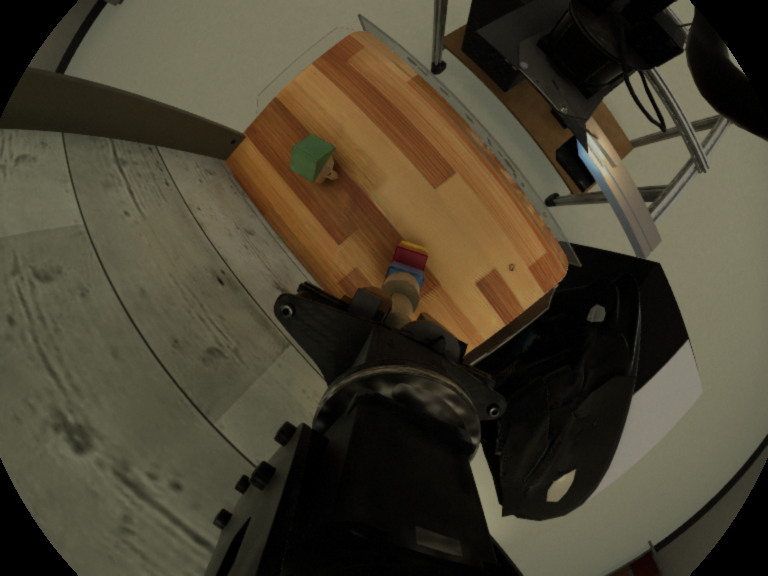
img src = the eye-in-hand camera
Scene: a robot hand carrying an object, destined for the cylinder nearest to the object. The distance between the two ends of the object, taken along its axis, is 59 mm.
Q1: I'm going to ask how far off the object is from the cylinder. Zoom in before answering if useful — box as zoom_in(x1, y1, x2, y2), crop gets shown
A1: zoom_in(340, 260, 460, 380)
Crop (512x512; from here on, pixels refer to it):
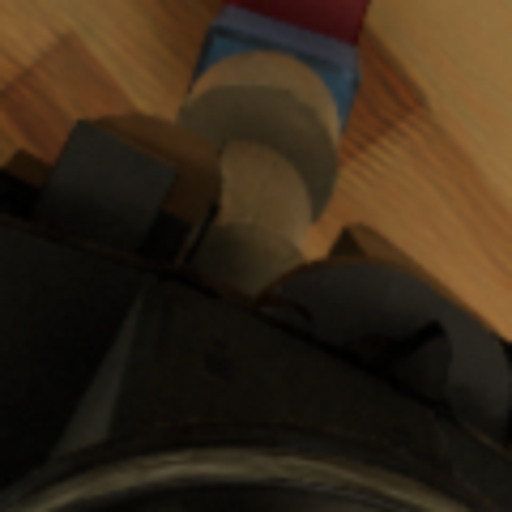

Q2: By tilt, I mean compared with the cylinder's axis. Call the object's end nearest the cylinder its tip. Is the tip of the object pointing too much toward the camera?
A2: No

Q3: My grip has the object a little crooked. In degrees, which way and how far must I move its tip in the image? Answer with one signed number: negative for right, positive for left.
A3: -3°

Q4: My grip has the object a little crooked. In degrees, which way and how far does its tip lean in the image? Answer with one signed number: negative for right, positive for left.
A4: 3°

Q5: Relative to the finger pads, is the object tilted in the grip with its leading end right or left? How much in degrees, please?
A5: 0 degrees

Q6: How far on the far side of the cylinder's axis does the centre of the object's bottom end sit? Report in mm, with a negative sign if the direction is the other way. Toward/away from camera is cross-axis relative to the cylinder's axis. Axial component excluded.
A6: 7

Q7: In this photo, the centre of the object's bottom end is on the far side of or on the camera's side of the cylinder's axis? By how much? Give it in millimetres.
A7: far side, 7 mm

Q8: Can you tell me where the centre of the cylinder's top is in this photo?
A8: (249, 168)

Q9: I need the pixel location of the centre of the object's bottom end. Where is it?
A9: (235, 213)

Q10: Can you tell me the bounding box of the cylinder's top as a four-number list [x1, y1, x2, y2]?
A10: [160, 80, 338, 251]

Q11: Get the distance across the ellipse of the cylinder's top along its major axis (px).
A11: 178 px

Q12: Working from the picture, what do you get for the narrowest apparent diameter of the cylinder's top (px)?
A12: 170 px

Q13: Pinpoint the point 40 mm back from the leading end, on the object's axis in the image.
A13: (235, 279)

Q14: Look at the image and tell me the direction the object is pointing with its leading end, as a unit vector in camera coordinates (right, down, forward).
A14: [0.04, -0.14, 0.99]

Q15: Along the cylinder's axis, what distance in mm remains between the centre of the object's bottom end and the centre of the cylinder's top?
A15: Unclear from this far: probably 0 to 6 mm. A closer look would settle it.

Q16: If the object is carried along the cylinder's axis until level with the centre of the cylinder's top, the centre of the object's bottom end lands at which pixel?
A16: (237, 207)

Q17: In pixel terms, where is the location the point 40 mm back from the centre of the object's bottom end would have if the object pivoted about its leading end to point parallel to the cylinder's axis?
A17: (210, 304)
